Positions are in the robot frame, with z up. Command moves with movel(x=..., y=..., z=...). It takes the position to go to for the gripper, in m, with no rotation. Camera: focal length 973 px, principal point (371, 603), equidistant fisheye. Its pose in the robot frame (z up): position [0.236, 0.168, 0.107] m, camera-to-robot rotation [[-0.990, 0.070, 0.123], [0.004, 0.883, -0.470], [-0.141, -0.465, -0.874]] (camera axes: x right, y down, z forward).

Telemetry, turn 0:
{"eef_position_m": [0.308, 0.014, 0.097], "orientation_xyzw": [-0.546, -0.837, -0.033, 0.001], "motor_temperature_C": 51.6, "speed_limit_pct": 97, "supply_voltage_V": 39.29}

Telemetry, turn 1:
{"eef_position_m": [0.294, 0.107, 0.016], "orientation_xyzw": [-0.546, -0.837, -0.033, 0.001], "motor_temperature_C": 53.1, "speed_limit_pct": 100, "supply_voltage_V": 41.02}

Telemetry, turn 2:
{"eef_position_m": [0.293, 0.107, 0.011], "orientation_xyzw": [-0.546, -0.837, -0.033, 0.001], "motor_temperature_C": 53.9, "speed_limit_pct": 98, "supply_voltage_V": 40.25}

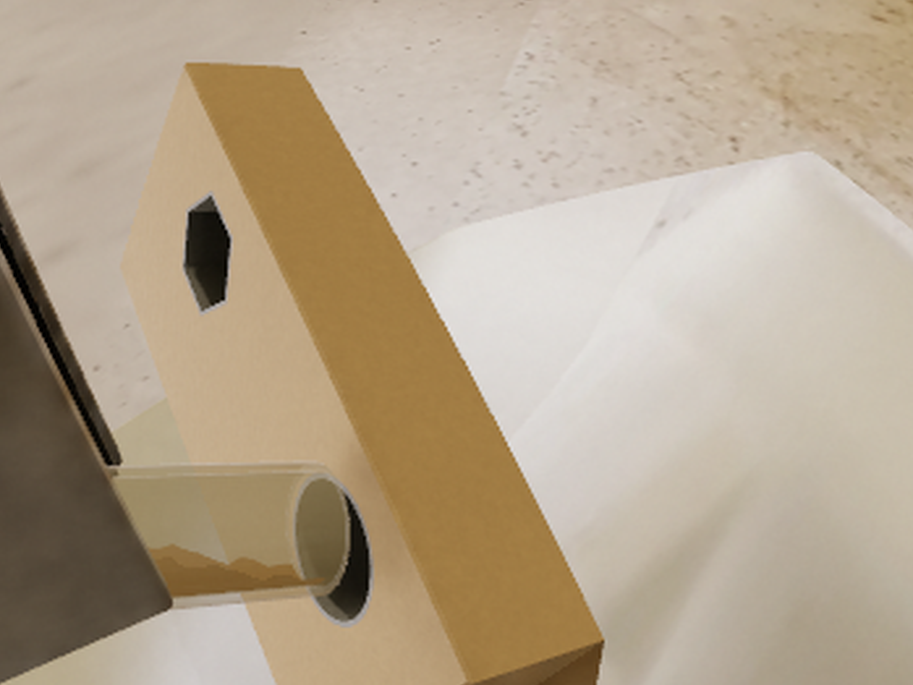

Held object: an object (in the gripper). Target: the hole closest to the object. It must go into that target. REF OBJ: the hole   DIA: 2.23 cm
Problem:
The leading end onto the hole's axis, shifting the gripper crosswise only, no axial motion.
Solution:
movel(x=0.298, y=0.107, z=0.003)
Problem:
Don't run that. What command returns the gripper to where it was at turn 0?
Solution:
movel(x=0.308, y=0.014, z=0.097)
